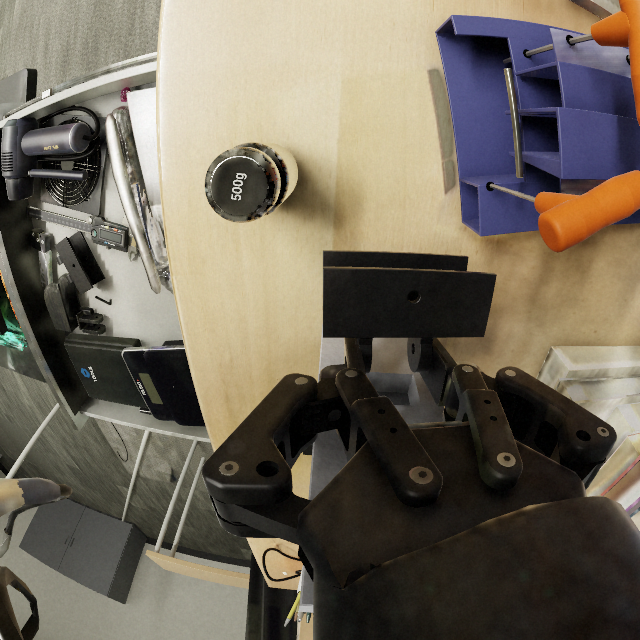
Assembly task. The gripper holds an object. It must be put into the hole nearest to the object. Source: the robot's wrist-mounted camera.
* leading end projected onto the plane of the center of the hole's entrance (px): [384, 385]
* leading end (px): [388, 369]
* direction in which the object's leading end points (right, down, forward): [0.00, 0.91, 0.42]
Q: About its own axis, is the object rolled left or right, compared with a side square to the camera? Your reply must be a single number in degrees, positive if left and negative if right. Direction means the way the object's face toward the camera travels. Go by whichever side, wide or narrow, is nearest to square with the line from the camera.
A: -14.5
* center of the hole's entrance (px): [384, 387]
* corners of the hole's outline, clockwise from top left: [350, 370], [413, 374], [421, 405], [351, 402]
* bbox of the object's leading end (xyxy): [353, 362, 424, 375]
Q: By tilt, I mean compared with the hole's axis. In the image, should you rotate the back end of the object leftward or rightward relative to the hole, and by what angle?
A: Rightward, 5.2°
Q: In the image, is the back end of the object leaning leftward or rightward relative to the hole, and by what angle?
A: Leftward, 5.2°
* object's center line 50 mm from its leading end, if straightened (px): [408, 281]
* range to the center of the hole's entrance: 17.5 cm
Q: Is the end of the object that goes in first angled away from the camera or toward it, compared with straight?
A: toward
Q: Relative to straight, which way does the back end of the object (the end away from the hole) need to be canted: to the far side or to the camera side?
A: Camera side
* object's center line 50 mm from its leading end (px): [399, 276]
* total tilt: 7.5°
